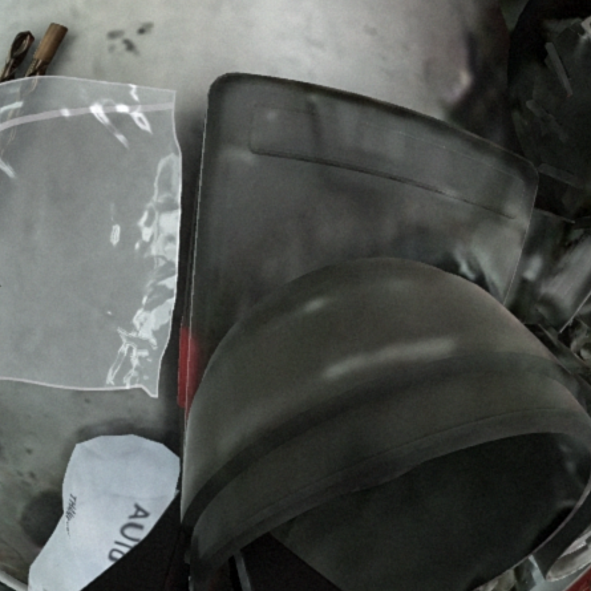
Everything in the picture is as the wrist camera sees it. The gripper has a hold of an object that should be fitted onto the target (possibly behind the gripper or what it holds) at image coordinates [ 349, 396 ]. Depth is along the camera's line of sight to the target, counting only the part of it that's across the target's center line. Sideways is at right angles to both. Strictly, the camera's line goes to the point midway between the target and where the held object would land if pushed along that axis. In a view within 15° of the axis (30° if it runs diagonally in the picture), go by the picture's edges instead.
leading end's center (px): (358, 410)
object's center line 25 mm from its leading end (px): (378, 463)
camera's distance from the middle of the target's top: 14.9 cm
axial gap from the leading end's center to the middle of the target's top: 10 mm
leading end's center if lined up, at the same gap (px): (357, 412)
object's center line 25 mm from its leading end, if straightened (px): (381, 459)
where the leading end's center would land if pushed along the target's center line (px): (350, 393)
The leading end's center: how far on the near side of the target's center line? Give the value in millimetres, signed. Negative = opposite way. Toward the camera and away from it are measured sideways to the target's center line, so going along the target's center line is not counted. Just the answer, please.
1
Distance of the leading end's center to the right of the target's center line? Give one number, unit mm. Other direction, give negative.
1
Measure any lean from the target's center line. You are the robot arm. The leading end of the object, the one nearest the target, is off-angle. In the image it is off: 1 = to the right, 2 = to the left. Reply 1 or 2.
1
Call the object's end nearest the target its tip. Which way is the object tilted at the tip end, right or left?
Right
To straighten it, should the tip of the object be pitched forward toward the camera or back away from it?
The tip should be pitched back away from the camera.
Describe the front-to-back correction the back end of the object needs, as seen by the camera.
Leaning toward the camera
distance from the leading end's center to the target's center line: 1 mm
